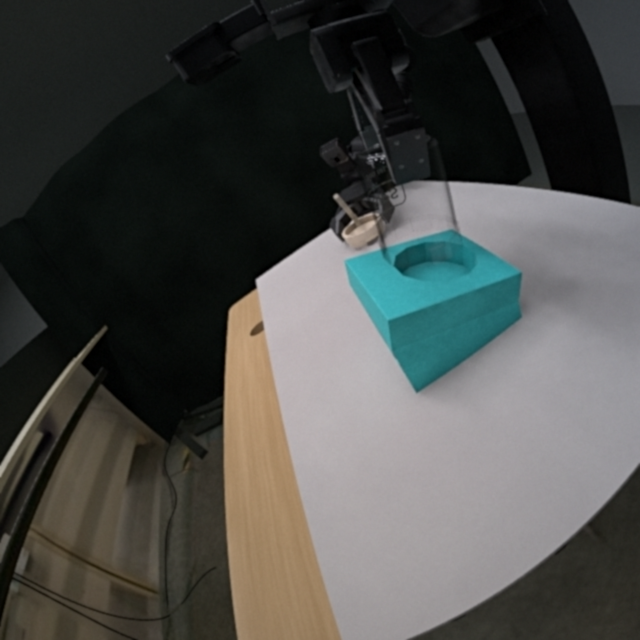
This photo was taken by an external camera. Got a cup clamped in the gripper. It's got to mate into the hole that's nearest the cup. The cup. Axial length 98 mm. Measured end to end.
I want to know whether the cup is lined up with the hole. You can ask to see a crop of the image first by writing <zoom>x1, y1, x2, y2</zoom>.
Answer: <zoom>310, 110, 530, 330</zoom>
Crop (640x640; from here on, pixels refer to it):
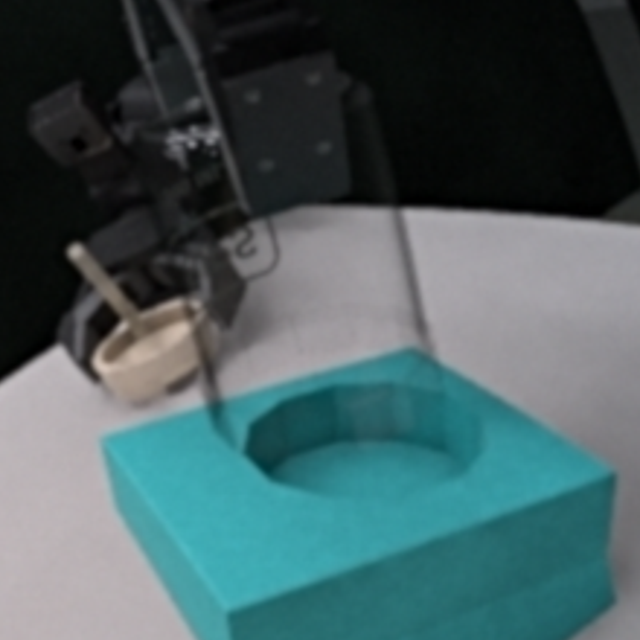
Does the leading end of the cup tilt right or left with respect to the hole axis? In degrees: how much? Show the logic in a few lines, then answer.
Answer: Leading end at (327, 399)
50 mm back along its center line: (289, 253)
If it were straight, that would be at (310, 248)
The difference has a component of 21.4 px left
At about 3.35 px/mm, that's 21.4 / 3.35 = 6.4 mm
Its tail end leans asin(6.4 / 50) = 7° that way, so its leading end points right
=> 7 degrees right
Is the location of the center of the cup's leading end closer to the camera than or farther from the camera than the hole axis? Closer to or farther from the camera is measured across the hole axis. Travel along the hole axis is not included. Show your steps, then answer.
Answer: Leading end at (327, 399), hole at (364, 433)
Gap along the axis ≈ 5.9 mm
Pushed straight in, it lands at (329, 415)
Its miss has a component of 20.1 px farther from the camera
Scale that way ≈ 1.44 px/mm
Offset = 20.1 / 1.44 = 14.0 mm
=> Farther
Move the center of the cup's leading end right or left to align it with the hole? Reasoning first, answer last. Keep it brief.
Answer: Leading end at (327, 399), hole at (364, 433)
Gap along the axis ≈ 5.9 mm
Pushed straight in, it lands at (329, 415)
Its miss has a component of 34.2 px left
Scale that way ≈ 3.14 px/mm
Offset = 34.2 / 3.14 = 10.9 mm
=> Right
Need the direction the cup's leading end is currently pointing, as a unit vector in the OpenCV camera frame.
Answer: [0.37, 0.75, 0.55]
